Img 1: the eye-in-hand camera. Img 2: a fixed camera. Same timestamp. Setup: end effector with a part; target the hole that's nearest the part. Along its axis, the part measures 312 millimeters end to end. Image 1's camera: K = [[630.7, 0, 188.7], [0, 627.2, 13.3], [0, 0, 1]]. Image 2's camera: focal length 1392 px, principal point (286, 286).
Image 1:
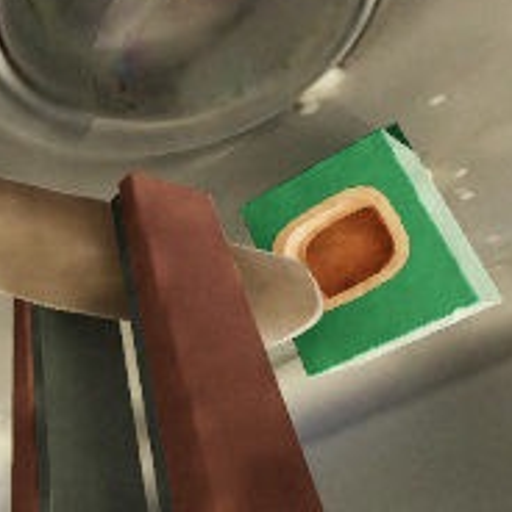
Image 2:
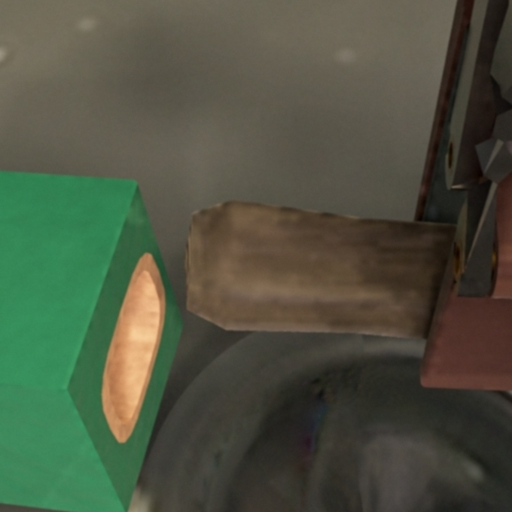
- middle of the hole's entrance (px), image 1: (337, 248)
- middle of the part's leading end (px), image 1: (294, 310)
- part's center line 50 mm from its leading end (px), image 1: (136, 269)
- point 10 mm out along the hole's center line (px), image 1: (323, 246)
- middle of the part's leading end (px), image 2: (184, 259)
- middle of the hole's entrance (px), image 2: (135, 346)
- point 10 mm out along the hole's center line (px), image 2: (186, 351)
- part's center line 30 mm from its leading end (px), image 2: (344, 273)
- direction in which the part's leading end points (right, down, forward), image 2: [-0.99, -0.08, -0.09]
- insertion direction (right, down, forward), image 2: [-0.97, -0.08, 0.23]
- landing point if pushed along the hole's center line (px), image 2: (143, 256)
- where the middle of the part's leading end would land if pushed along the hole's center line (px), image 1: (307, 309)

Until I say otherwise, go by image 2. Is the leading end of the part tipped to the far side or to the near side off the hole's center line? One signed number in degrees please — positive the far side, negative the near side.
-18

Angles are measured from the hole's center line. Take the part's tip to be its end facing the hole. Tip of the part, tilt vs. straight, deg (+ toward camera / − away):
18°

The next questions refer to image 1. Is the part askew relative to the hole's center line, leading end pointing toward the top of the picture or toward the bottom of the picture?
down

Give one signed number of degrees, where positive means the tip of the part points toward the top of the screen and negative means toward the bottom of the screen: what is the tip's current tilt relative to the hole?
-8

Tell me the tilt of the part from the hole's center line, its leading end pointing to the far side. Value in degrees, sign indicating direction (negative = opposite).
-16

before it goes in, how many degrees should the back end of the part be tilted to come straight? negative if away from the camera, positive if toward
+16°
